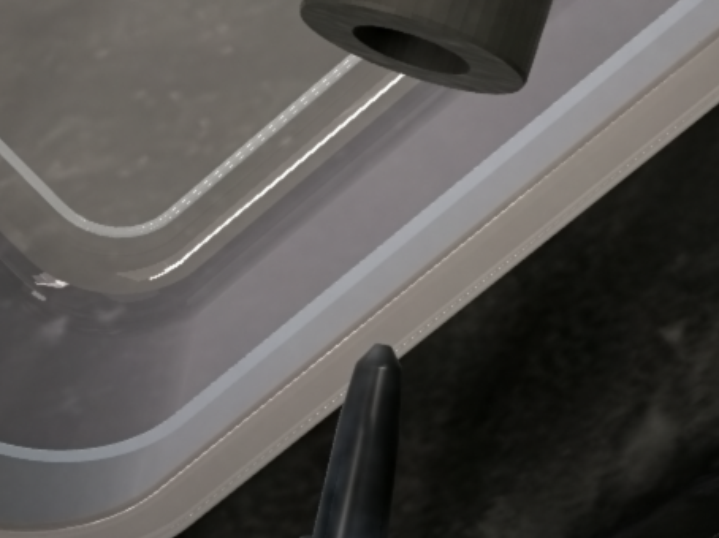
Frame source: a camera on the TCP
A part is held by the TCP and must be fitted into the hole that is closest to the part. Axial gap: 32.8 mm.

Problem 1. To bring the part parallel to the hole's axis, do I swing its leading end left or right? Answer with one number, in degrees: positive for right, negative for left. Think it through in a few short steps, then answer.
Leading end at (382, 344)
10 mm back along its center line: (368, 431)
If it were straight, that would be at (355, 427)
The difference has a component of 13.4 px right
At about 8.67 px/mm, that's 13.4 / 8.67 = 1.5 mm
Its rear end leans asin(1.5 / 10) = 9° that way, so its leading end points left
Final answer: 9

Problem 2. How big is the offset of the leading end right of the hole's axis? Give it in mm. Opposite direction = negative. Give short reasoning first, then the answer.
Leading end at (382, 344), hole at (411, 50)
Gap along the axis ≈ 32.8 mm
Pushed straight in, it lands at (468, 84)
Its miss has a component of 65.2 px right
Scale that way ≈ 8.43 px/mm
Offset = 65.2 / 8.43 = 7.7 mm
Final answer: 7.7

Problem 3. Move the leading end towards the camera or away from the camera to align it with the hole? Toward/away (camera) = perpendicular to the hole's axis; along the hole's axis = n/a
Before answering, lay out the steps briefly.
Leading end at (382, 344), hole at (411, 50)
Gap along the axis ≈ 32.8 mm
Pushed straight in, it lands at (468, 84)
Its miss has a component of 14.0 px away from the camera
Scale that way ≈ 1.93 px/mm
Offset = 14.0 / 1.93 = 7.3 mm
Final answer: towards

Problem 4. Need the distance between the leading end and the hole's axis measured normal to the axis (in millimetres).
10.6
